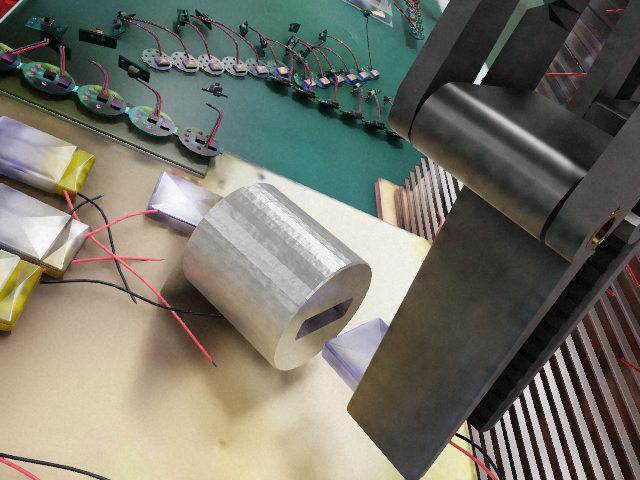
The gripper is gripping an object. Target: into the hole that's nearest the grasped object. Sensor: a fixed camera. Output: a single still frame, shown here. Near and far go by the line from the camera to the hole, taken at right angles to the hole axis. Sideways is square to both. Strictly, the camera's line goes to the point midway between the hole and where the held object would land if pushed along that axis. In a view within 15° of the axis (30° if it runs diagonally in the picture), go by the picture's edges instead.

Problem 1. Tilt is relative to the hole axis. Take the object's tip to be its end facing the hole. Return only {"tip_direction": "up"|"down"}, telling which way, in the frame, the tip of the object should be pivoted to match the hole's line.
{"tip_direction": "down"}
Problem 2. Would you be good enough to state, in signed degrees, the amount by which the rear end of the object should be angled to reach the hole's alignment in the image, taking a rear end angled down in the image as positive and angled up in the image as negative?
-4°
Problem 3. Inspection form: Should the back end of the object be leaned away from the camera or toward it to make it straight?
The back end should be leaned 6° away from the camera.
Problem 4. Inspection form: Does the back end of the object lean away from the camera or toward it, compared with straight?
The back end leans 6° toward the camera.
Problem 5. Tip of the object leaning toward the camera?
No
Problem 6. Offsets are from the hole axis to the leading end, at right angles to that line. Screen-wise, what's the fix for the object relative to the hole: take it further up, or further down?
Take it further down on the screen.
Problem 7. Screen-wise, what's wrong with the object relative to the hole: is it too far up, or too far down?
It's too far up on the screen.
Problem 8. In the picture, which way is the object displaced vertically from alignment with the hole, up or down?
Up
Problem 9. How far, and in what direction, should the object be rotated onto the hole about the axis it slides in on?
9 degrees clockwise
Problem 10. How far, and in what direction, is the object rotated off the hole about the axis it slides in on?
9 degrees counterclockwise
